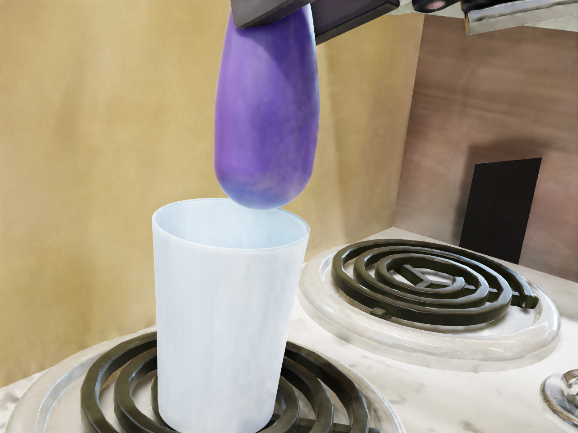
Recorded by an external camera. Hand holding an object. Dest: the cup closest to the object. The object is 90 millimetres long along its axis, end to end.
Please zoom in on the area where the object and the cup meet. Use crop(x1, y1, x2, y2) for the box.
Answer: crop(140, 0, 460, 320)
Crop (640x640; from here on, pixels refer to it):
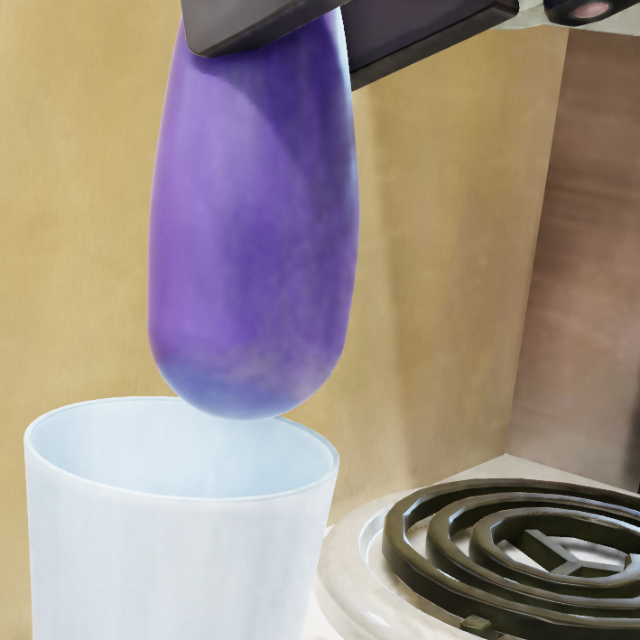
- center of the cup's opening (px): [184, 443]
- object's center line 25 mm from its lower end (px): [247, 255]
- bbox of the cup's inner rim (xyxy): [30, 398, 332, 497]
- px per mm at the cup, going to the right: 6.5
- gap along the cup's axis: 5 mm
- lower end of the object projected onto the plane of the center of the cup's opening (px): [238, 452]
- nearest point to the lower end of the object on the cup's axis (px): [186, 412]
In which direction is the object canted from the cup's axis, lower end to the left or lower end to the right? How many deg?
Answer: 3° right
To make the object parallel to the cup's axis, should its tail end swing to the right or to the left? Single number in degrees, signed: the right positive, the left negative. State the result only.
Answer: +3
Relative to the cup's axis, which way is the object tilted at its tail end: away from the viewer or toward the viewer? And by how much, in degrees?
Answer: 11° away
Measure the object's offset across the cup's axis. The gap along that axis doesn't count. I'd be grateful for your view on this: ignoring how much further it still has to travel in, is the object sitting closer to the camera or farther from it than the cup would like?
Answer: closer
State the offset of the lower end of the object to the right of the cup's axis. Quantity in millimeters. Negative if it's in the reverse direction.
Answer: +8
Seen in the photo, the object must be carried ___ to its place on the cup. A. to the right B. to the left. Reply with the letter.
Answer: B
